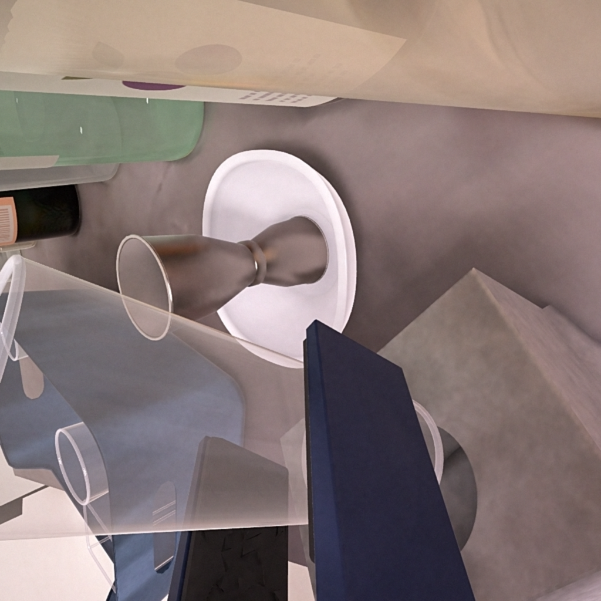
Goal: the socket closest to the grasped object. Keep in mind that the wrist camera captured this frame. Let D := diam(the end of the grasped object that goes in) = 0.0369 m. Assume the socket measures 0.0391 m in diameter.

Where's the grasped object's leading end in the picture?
(394, 457)

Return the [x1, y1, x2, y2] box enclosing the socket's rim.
[364, 421, 477, 571]

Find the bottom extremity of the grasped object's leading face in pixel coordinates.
(388, 521)

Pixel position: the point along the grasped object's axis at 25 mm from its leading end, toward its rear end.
(328, 446)

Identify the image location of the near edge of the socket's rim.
(477, 504)

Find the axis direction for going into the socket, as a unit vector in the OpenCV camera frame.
[0.77, 0.31, 0.56]

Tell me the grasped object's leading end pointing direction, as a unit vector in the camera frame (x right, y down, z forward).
[0.77, 0.29, 0.57]

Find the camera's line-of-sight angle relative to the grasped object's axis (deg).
41.2

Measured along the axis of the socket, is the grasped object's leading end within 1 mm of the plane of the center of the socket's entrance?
No

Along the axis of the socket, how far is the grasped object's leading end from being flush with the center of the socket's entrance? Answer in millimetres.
7.7 mm

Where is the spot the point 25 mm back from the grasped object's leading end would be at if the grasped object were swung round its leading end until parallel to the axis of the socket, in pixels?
(329, 444)

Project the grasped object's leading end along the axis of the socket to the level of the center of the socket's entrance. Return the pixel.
(411, 460)

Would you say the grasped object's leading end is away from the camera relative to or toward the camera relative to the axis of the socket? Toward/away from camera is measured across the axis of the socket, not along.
Away

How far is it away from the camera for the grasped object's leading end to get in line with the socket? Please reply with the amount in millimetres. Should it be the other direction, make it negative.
-2.2

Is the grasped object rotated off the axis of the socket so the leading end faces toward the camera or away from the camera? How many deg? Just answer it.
0.3° toward

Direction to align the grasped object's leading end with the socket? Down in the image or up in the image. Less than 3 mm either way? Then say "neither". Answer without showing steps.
Down

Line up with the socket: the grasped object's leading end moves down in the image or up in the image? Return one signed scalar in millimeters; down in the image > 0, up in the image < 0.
8.4
